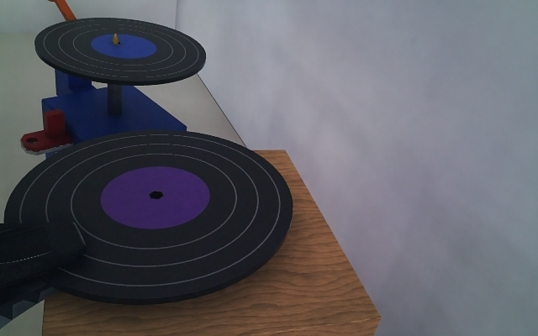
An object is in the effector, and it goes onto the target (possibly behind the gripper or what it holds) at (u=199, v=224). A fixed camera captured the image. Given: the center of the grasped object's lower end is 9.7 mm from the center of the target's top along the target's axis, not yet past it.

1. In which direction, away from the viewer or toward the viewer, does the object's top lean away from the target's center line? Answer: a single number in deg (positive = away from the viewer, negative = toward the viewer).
1
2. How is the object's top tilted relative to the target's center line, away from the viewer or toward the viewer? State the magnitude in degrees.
away, 1°
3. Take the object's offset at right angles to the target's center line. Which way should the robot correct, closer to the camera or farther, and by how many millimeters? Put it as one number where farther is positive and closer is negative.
-5.8 mm
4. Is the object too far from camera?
Yes
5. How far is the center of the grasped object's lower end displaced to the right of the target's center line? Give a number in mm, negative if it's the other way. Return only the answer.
-24.4
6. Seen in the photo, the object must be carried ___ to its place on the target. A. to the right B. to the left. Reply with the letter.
A
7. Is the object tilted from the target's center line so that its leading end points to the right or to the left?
right
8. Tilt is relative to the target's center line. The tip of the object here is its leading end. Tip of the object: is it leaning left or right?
Right.
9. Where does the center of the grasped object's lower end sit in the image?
[156, 201]
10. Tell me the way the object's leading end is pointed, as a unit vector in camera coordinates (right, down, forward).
[-0.08, 0.84, 0.53]
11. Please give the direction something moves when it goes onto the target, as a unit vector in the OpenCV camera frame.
[-0.17, 0.83, 0.54]
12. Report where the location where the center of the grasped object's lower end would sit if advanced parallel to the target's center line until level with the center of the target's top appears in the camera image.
[155, 214]
